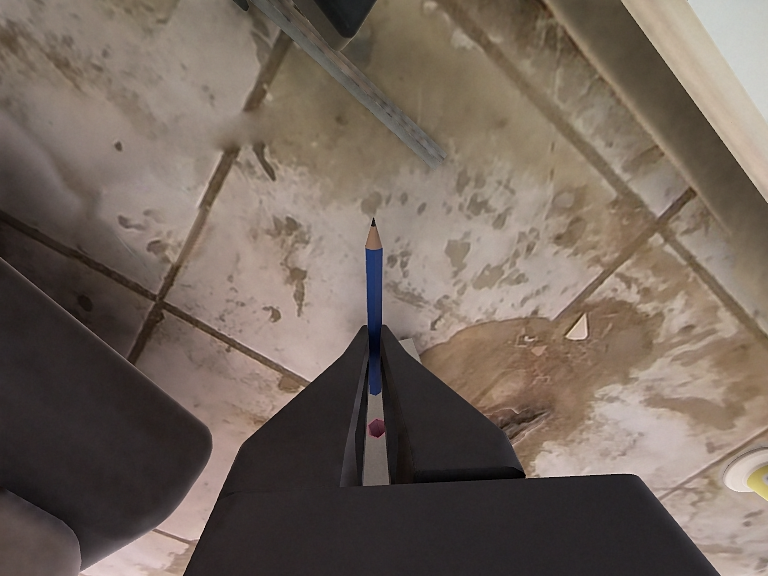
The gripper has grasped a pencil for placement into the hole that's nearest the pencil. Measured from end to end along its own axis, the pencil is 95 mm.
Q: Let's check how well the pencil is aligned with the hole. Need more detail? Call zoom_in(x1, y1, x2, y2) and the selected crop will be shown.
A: zoom_in(330, 320, 460, 450)
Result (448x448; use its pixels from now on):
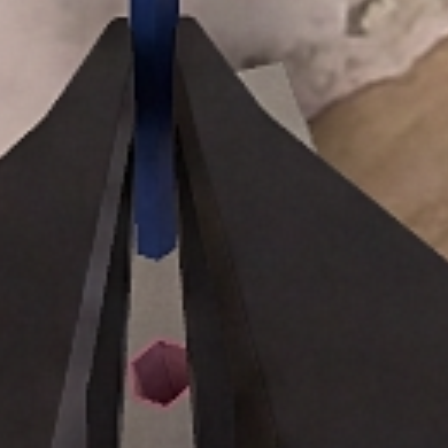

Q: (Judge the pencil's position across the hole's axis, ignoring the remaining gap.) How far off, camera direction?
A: 1.2 mm too far from the camera.

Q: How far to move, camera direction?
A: 1.2 mm toward the camera.

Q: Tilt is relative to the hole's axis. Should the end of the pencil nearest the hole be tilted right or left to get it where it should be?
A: right

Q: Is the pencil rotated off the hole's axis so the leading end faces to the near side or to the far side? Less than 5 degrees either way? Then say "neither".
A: neither
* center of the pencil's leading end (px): (155, 241)
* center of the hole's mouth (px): (162, 372)
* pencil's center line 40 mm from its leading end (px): (153, 51)
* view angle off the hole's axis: 28 degrees
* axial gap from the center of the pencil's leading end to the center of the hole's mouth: 35.2 mm
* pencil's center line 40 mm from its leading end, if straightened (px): (104, 65)
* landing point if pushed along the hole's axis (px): (187, 354)
